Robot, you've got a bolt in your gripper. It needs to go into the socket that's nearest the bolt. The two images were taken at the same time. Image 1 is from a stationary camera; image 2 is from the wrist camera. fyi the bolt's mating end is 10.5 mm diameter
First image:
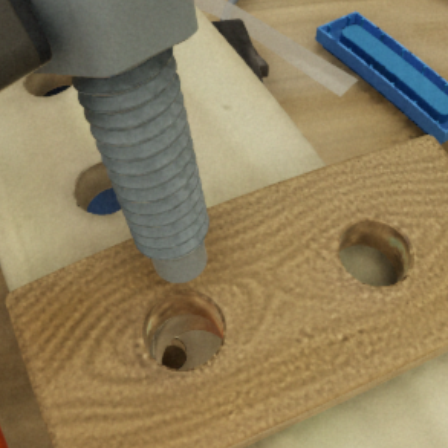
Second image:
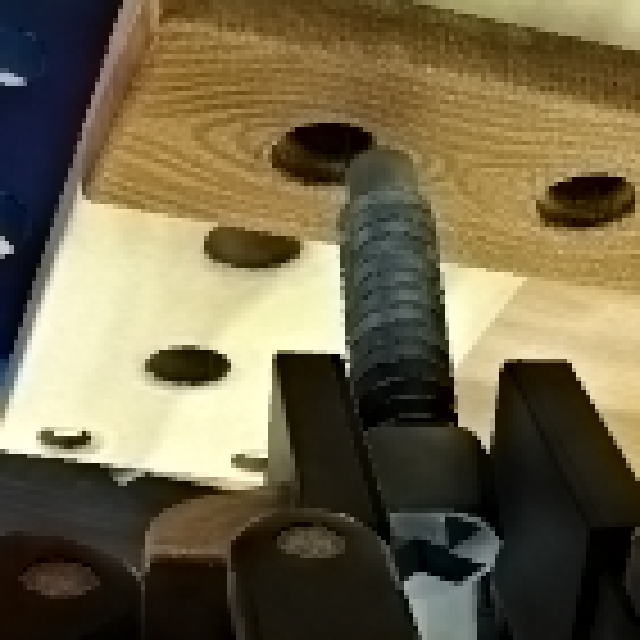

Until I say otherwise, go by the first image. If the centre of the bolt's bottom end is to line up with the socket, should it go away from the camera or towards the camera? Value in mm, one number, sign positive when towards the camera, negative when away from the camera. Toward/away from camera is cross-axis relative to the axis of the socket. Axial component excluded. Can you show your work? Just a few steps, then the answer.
The first image: leading end at (181, 262), socket at (182, 329)
The second image: leading end at (381, 169), socket at (326, 155)
Let g be the gap along the axis, d the offset away from the first image's camera, and s the offset to the right in the first image
s ≈ 2.0 mm
In the first image it looks 10.2 mm out along the axis: 0.35 g + 0.93 d - 0.03 s = 10.2
In the second image it looks 1.8 mm out along the axis: 0.83 g - 0.47 d + 0.3 s = 1.8
Solving: g = 6.3 mm, d = 8.6 mm
So: 8.6
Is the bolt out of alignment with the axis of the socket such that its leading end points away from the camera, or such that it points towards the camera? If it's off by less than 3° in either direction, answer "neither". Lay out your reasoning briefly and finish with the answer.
Leading end at (181, 262)
30 mm back along its center line: (137, 115)
If it were straight, that would be at (159, 140)
The difference has a component of 31.1 px away from the camera
At about 6.45 px/mm, that's 31.1 / 6.45 = 4.8 mm
Its tail end leans asin(4.8 / 30) = 9° that way, so its leading end points towards the camera
So: Towards
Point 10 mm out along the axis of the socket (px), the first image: (176, 305)
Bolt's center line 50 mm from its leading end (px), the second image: (414, 537)
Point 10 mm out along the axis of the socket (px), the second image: (328, 225)
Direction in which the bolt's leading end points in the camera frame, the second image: [0.03, -0.69, 0.73]
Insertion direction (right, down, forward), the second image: [0.04, -0.80, 0.60]
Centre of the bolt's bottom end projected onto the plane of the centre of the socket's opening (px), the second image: (378, 125)
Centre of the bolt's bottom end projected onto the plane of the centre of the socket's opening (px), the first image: (184, 279)
